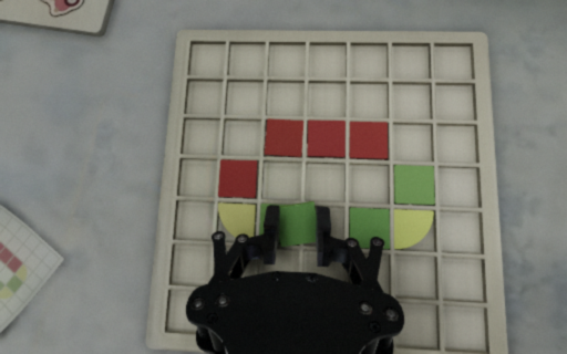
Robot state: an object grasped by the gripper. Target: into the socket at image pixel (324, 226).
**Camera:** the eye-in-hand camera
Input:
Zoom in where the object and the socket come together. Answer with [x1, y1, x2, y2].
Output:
[210, 160, 360, 310]
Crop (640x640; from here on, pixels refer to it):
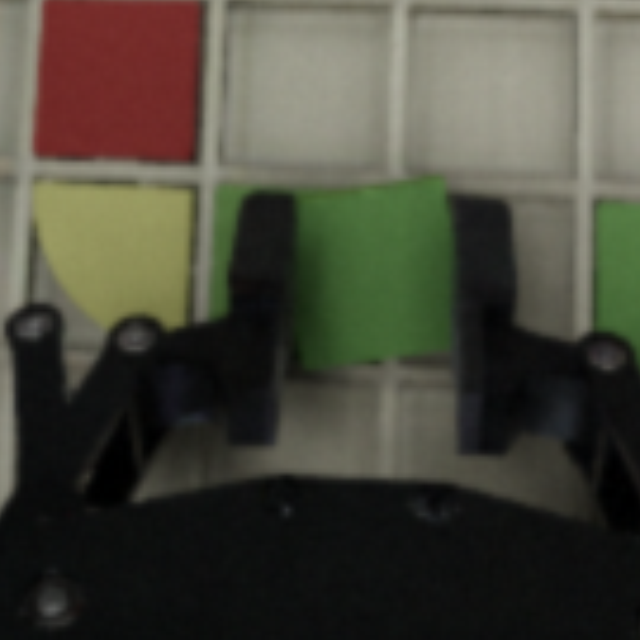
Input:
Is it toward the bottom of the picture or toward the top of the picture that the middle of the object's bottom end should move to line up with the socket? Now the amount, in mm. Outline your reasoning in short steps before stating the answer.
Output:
Leading end at (373, 269), socket at (487, 282)
Gap along the axis ≈ 5.9 mm
Pushed straight in, it lands at (373, 268)
Its miss has a component of 13.6 px toward the top of the picture
Scale that way ≈ 6.57 px/mm
Offset = 13.6 / 6.57 = 2.1 mm
Answer: Down, 2.1 mm
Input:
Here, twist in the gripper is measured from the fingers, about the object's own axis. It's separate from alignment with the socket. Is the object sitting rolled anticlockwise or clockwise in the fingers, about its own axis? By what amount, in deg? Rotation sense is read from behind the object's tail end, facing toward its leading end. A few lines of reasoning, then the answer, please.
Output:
Across its leading end, its midline runs from (289, 282) to (458, 256)
Square in the fingers, that would run from (287, 266) to (459, 272)
So it's rolled about 11° anticlockwise
Answer: Anticlockwise, 11 degrees
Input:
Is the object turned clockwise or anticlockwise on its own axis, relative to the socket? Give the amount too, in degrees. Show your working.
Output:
Across its leading end, its midline runs from (289, 282) to (458, 256)
Matched to the socket, that would run from (287, 265) to (459, 273)
So it's rolled about 12° anticlockwise
Answer: Anticlockwise, 12 degrees
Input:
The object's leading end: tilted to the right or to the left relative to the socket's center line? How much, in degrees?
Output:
Can't tell exactly from this view: somewhere between 33 degrees left and 13 degrees right. I'd look again from closer, or from another side.
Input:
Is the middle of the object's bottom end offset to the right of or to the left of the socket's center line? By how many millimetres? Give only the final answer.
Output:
Left, 17.6 mm
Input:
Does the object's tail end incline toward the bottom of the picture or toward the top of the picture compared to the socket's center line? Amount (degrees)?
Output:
Unclear from this view: probably between 8 degrees up and 36 degrees down. A closer look or another angle would help.
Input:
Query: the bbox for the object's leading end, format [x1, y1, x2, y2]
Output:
[273, 173, 472, 361]
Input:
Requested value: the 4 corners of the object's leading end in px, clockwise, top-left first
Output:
(273, 200), (444, 173), (472, 337), (304, 361)
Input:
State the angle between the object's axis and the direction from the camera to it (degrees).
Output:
19 degrees
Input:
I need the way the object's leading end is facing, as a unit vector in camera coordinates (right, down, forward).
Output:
[0.07, -0.17, 0.98]
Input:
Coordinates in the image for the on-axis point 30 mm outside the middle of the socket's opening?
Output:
(508, 288)
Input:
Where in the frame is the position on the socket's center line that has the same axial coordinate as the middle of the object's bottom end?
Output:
(491, 283)
